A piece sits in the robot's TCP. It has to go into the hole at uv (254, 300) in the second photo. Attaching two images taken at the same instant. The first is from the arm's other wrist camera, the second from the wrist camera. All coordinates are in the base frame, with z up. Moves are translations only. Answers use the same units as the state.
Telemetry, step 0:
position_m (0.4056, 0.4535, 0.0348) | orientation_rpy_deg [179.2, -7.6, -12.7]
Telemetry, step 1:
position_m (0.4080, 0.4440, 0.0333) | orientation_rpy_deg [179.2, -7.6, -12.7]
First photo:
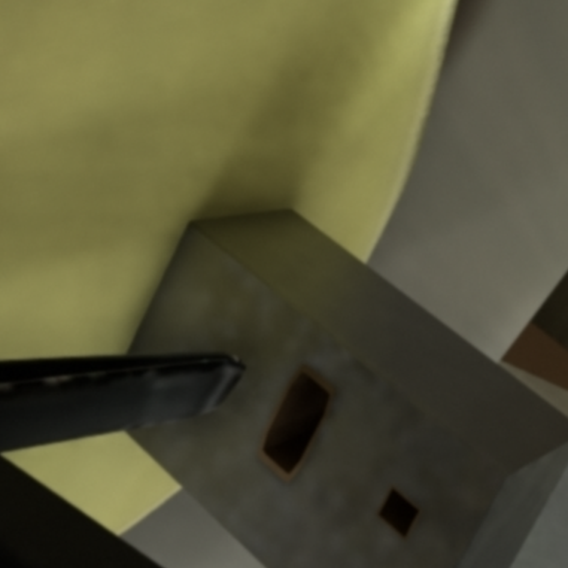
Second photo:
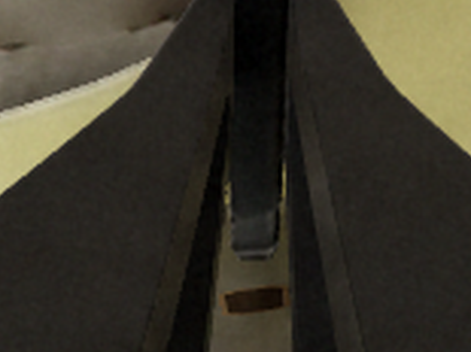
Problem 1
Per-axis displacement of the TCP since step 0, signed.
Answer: (0.0024, -0.0095, -0.0015)

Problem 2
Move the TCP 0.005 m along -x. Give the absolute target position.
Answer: (0.4030, 0.4440, 0.0333)
